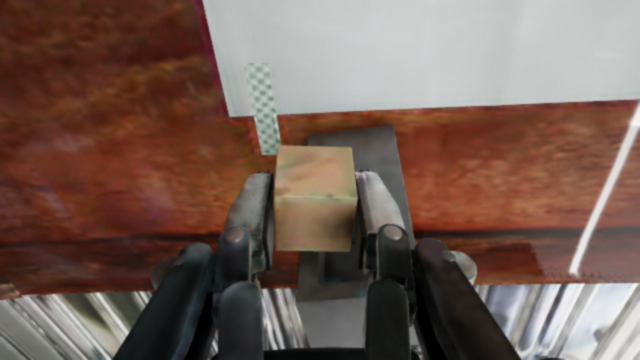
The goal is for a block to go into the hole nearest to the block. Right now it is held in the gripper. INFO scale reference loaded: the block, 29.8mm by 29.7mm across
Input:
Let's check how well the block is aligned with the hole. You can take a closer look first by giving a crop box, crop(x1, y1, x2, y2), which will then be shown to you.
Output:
crop(180, 110, 430, 360)
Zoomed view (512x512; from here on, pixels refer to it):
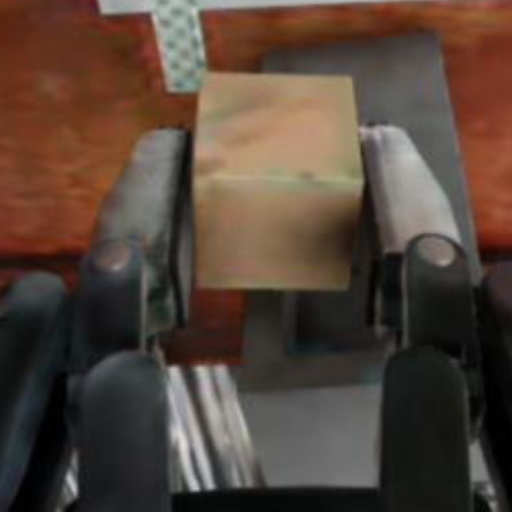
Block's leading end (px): (271, 233)
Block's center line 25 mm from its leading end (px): (276, 142)
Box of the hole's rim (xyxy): [281, 220, 449, 356]
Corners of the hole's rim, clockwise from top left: (285, 234), (432, 220), (449, 343), (281, 356)
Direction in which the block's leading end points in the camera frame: [-0.05, 0.74, 0.67]
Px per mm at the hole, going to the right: 4.9
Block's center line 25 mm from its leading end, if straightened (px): (247, 142)
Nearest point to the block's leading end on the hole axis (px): (355, 251)
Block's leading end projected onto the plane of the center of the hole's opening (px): (279, 265)
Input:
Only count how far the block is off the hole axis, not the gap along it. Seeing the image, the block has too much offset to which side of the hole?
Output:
The left
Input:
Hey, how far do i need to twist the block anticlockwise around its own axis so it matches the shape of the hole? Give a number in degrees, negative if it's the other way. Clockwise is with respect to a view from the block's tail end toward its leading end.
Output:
-2
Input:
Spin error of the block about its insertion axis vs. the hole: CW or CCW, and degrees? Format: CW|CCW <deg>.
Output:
CCW 2
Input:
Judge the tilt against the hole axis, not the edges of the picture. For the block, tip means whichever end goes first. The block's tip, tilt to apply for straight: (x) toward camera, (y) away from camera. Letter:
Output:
x
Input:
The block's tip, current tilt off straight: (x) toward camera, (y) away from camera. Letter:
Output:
y
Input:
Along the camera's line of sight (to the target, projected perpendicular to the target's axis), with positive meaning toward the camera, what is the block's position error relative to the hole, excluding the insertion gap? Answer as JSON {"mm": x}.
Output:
{"mm": -9.9}
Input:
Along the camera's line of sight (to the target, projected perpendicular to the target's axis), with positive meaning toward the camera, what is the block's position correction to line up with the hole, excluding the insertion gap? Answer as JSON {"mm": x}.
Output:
{"mm": 9.9}
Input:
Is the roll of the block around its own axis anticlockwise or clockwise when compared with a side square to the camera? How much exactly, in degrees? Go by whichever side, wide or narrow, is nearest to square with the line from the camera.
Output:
Anticlockwise, 3°
